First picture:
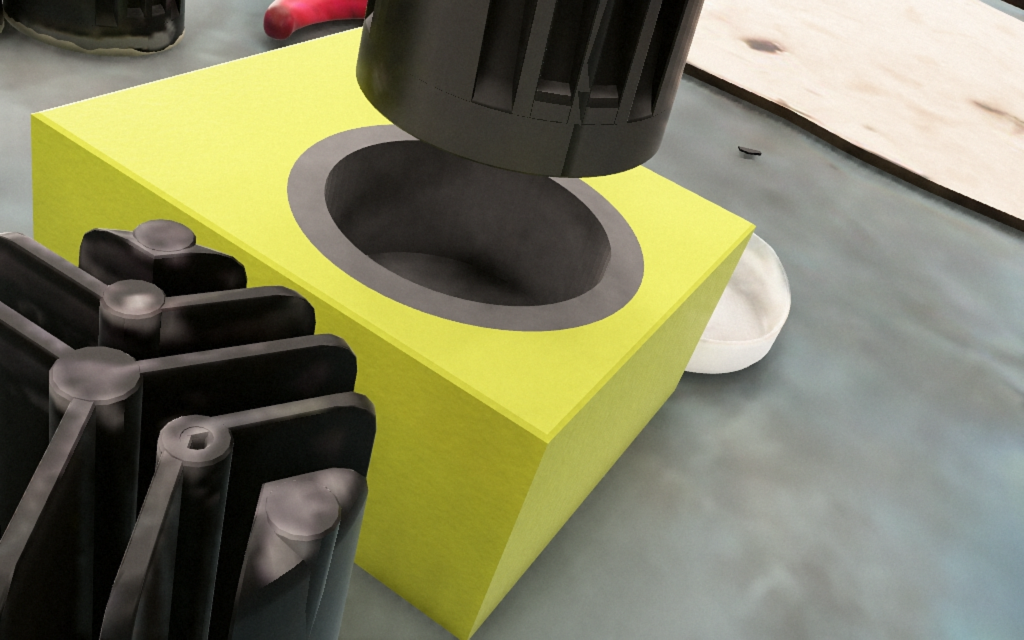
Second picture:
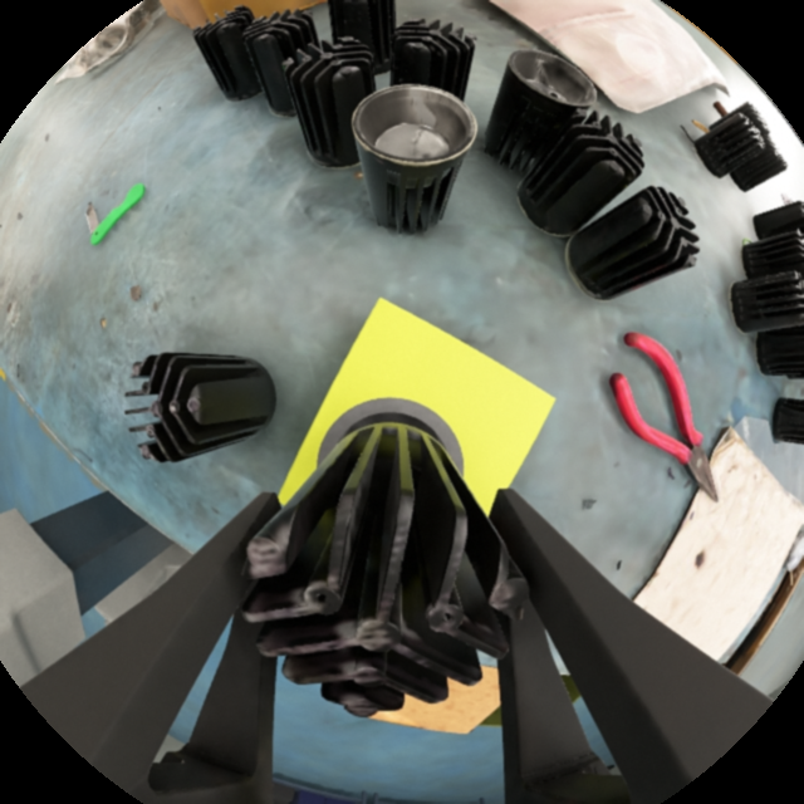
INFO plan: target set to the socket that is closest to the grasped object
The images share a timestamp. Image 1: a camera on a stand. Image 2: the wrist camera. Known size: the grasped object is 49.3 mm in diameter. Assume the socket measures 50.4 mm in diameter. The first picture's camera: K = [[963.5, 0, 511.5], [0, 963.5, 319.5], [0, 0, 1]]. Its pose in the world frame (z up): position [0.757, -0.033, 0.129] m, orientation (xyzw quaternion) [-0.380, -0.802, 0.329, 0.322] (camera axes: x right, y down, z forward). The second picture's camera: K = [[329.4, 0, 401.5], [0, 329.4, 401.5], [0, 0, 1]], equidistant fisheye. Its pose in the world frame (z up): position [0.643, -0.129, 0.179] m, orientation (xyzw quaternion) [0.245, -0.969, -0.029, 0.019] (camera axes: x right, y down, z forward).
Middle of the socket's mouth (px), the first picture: (471, 214)
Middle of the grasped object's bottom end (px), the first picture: (511, 98)
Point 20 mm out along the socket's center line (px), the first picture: (502, 110)
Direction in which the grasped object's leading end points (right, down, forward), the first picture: [-0.22, 0.78, 0.59]
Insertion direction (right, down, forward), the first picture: [-0.27, 0.77, 0.58]
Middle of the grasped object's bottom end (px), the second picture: (389, 491)
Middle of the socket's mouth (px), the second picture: (390, 472)
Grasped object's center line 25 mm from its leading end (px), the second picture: (387, 517)
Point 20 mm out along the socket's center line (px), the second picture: (389, 487)
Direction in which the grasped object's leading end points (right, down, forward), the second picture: [-0.02, -0.02, 1.00]
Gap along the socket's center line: 22.4 mm
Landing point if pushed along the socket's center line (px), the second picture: (390, 474)
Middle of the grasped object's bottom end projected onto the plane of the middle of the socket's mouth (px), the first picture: (477, 216)
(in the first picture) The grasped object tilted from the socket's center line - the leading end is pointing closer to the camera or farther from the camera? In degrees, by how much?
0°
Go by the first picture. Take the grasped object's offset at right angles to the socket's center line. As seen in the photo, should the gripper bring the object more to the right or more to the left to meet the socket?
It should bring it more to the left.
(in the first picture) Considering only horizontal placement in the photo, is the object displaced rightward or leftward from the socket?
It's displaced rightward.
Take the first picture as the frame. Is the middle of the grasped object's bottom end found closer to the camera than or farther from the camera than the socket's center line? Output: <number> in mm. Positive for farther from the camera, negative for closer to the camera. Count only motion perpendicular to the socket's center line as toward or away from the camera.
0.0
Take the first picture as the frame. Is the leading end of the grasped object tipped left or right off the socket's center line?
Right
